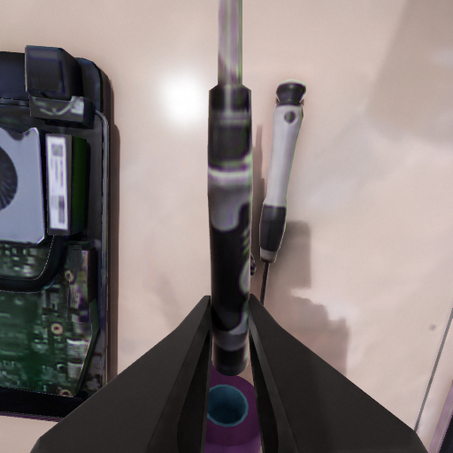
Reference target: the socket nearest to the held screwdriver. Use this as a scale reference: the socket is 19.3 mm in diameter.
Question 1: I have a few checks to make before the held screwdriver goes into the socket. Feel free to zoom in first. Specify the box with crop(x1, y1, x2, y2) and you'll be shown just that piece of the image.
crop(100, 200, 340, 440)
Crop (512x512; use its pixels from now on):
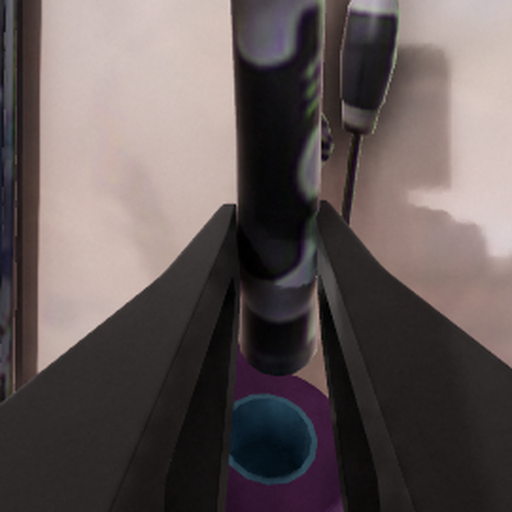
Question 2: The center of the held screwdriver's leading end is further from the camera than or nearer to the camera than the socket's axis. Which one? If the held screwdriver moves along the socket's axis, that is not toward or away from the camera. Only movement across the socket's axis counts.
Further
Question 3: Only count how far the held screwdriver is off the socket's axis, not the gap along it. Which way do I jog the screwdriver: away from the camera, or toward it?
toward
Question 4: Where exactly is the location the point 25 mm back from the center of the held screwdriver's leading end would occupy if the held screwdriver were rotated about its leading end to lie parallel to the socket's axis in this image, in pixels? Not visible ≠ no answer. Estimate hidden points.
(291, 244)
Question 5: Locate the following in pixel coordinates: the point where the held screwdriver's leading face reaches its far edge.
(282, 306)
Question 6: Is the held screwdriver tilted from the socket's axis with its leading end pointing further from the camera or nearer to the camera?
Further
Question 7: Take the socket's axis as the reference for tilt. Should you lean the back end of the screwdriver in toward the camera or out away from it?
away
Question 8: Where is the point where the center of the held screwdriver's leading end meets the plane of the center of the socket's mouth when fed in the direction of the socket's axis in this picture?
(270, 401)
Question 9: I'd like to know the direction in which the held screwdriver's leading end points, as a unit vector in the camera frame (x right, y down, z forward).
[0.01, 0.89, 0.45]
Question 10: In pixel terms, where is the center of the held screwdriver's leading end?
(278, 340)
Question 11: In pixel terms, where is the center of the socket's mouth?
(267, 434)
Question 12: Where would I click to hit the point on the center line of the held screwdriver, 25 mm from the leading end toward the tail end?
(278, 265)
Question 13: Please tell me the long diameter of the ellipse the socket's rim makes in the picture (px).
89 px
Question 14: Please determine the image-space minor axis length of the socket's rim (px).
77 px
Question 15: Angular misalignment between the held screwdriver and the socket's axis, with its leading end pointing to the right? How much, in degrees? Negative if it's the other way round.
5.1
